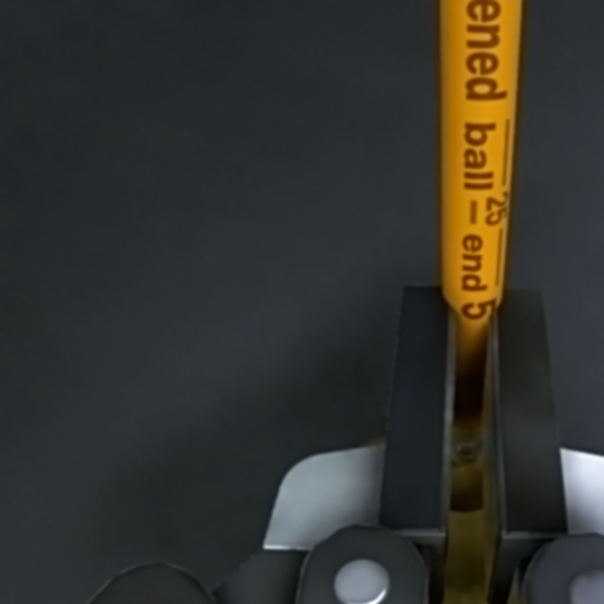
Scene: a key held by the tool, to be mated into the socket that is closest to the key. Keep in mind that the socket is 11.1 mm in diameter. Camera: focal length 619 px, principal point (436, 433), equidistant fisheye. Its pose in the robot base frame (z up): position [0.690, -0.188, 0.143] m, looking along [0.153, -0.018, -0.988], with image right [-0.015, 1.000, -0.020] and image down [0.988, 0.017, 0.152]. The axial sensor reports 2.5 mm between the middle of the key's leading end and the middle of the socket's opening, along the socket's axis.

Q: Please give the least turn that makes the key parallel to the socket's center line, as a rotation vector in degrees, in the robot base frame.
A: [0, -14, -1]
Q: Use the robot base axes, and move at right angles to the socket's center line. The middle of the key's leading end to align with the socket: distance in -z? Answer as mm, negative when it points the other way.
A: -5
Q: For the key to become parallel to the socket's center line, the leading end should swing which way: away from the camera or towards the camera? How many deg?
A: towards, 14°
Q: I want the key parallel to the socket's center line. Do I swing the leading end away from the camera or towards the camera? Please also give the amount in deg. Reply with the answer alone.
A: towards, 14°
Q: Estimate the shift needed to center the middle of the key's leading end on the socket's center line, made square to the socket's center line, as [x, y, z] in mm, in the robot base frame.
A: [3.1, -0.3, 5.4]
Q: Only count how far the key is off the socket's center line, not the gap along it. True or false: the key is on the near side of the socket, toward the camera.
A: False
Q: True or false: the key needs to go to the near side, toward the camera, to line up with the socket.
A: True
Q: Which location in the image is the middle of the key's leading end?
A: (465, 453)
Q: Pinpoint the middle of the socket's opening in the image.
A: (463, 488)
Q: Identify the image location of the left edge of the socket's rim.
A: (430, 487)
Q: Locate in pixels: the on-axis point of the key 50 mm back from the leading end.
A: (474, 197)
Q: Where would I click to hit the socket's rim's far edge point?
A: (464, 466)
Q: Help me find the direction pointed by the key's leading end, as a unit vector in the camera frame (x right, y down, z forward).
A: [0.01, 0.60, 0.80]
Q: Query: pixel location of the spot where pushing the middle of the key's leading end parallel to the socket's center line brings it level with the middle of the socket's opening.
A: (464, 464)
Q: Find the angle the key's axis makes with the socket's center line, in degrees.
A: 14°
